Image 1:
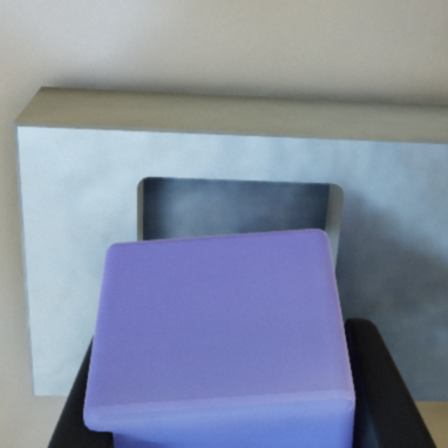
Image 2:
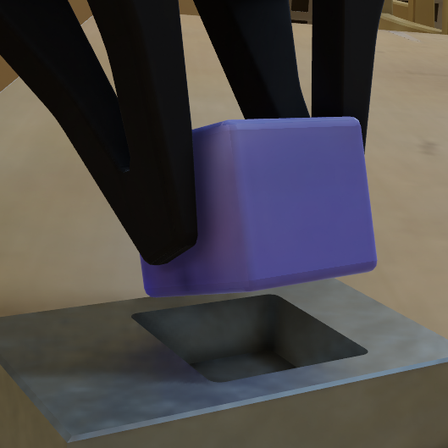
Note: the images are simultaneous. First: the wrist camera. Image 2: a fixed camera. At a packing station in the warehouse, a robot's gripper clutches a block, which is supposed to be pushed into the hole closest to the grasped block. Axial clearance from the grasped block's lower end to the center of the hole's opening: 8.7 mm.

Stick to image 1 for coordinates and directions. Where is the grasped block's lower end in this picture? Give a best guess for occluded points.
[225, 304]
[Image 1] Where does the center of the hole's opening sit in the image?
[236, 276]
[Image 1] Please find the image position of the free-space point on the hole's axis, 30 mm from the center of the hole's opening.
[245, 406]
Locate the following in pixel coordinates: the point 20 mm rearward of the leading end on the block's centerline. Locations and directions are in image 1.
[228, 434]
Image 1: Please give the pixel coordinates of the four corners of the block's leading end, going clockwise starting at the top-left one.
[104, 237], [327, 221], [325, 359], [141, 372]
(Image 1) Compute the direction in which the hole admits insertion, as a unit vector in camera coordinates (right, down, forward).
[-0.05, -0.39, 0.92]
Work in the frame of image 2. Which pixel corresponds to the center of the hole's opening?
[247, 333]
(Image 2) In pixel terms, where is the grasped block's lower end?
[261, 285]
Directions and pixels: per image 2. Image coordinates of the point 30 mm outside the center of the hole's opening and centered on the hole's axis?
[258, 161]
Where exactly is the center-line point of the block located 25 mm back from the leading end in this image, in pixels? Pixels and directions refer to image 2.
[242, 137]
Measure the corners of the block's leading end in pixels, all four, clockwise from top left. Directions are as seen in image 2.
[141, 299], [271, 278], [382, 270], [247, 293]
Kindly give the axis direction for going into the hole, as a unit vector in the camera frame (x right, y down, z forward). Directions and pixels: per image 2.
[-0.09, 0.95, 0.30]
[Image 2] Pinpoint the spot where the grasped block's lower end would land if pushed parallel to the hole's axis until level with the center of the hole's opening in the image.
[258, 332]
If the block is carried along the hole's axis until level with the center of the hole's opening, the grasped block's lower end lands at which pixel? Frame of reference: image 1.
[224, 274]
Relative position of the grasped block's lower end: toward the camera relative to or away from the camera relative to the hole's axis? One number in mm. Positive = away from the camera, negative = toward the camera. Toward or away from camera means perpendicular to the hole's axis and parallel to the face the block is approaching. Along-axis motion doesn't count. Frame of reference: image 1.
-0.6
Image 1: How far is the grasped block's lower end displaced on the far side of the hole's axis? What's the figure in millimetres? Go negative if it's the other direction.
-0.6
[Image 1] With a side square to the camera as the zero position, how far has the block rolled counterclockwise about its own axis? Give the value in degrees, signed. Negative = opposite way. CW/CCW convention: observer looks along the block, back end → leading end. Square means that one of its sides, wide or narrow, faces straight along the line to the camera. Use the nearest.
4
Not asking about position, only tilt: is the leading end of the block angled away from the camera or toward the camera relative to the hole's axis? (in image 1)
Toward
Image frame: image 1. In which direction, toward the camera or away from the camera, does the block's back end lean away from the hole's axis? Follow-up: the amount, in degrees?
Away, 20 degrees
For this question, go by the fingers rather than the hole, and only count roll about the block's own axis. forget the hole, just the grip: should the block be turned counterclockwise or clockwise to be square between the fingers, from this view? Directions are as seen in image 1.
clockwise
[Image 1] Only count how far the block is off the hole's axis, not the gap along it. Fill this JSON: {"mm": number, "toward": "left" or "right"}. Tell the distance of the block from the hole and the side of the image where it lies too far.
{"mm": 1.8, "toward": "left"}
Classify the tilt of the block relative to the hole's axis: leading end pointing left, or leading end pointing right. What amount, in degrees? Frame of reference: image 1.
Right, 1 degree
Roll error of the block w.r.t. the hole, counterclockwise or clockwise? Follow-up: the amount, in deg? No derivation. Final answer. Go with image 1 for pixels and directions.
Counterclockwise, 8 degrees
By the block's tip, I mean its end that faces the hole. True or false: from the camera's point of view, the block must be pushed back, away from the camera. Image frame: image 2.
False
